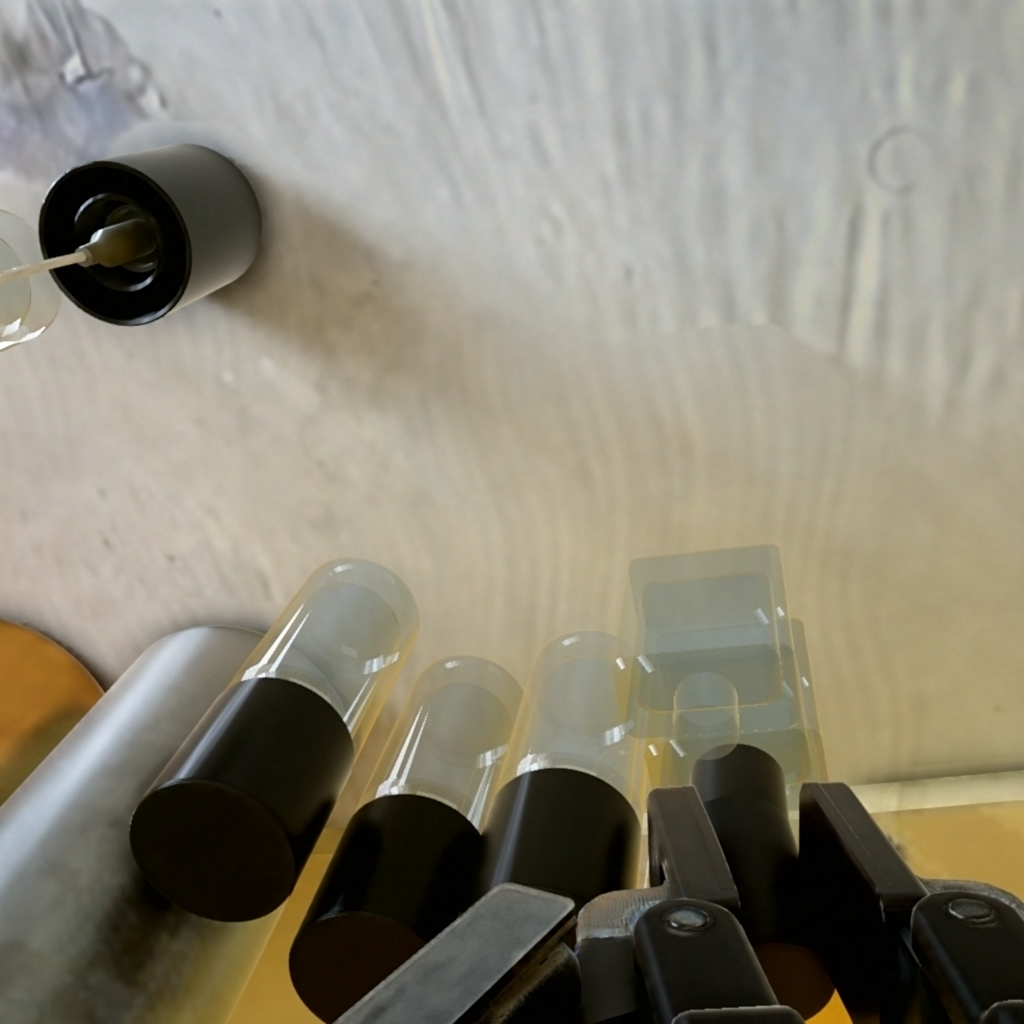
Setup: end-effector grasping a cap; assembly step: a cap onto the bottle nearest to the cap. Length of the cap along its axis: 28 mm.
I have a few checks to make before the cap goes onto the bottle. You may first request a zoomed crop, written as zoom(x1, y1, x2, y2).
zoom(520, 580, 910, 970)
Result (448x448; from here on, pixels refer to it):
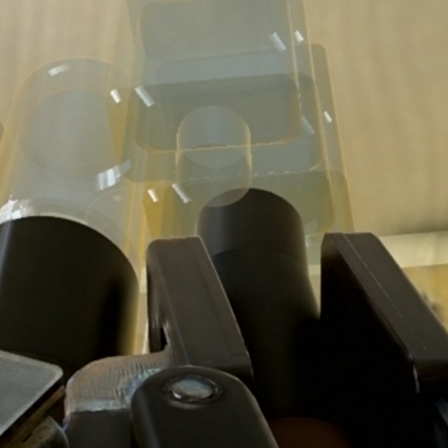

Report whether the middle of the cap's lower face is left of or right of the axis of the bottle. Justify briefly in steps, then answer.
Leading end at (242, 299), bottle at (213, 175)
Gap along the axis ≈ 33.4 mm
Pushed straight on, it lands at (240, 163)
Its miss has a component of 26.9 px right
Scale that way ≈ 6.22 px/mm
Offset = 26.9 / 6.22 = 4.3 mm
Answer: right

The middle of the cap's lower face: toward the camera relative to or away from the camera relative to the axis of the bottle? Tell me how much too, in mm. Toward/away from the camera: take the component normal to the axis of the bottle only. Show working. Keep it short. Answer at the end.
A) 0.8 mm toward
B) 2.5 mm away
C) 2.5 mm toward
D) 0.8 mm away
Leading end at (242, 299), bottle at (213, 175)
Gap along the axis ≈ 33.4 mm
Pushed straight on, it lands at (240, 163)
Its miss has a component of 13.0 px toward the camera
Scale that way ≈ 5.16 px/mm
Offset = 13.0 / 5.16 = 2.5 mm
Answer: C

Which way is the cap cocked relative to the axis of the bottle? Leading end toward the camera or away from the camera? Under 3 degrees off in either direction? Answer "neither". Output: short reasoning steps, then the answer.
Leading end at (242, 299)
20 mm back along its center line: (272, 418)
If it were straight, that would be at (245, 405)
The difference has a component of 13.9 px away from the camera
At about 6.16 px/mm, that's 13.9 / 6.16 = 2.3 mm
Its tail end leans asin(2.3 / 20) = 7° that way, so its leading end points toward the camera
Answer: toward

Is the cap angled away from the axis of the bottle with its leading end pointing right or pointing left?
left

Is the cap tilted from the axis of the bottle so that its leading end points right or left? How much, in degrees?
10 degrees left

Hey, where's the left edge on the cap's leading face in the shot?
(173, 304)

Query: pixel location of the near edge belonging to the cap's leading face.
(244, 247)

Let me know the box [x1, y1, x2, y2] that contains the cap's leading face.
[174, 247, 311, 348]

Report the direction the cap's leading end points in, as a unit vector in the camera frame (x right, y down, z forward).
[-0.01, -0.49, 0.87]

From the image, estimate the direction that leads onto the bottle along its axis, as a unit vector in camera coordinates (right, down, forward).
[0.17, -0.39, 0.90]
